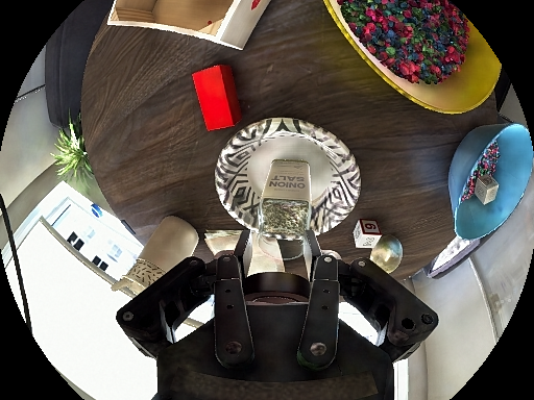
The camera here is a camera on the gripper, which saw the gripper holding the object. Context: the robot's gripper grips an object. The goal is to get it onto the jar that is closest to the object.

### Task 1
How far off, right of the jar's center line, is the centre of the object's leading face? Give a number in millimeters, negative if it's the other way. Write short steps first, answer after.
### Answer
Leading end at (276, 287), jar at (281, 245)
Gap along the axis ≈ 33.1 mm
Pushed straight on, it lands at (281, 247)
Its miss has a component of 1.1 px right
Scale that way ≈ 1.34 px/mm
Offset = 1.1 / 1.34 = 0.8 mm
=> +0.8
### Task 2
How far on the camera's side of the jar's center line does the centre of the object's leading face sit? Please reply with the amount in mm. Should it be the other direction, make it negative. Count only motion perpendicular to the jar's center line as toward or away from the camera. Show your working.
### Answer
Leading end at (276, 287), jar at (281, 245)
Gap along the axis ≈ 33.1 mm
Pushed straight on, it lands at (281, 247)
Its miss has a component of 2.0 px away from the camera
Scale that way ≈ 0.8 px/mm
Offset = 2.0 / 0.8 = 2.5 mm
=> -2.5
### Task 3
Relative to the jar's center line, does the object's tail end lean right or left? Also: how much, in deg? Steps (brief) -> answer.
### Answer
Leading end at (276, 287)
10 mm back along its center line: (275, 301)
If it were straight, that would be at (274, 301)
The difference has a component of 1.4 px right
At about 1.62 px/mm, that's 1.4 / 1.62 = 0.9 mm
Its tail end leans asin(0.9 / 10) = 5° that way, so its leading end points left
=> right, 5°
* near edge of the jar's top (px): (283, 228)
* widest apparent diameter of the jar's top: 52 px
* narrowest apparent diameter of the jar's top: 31 px
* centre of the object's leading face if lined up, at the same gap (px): (275, 285)
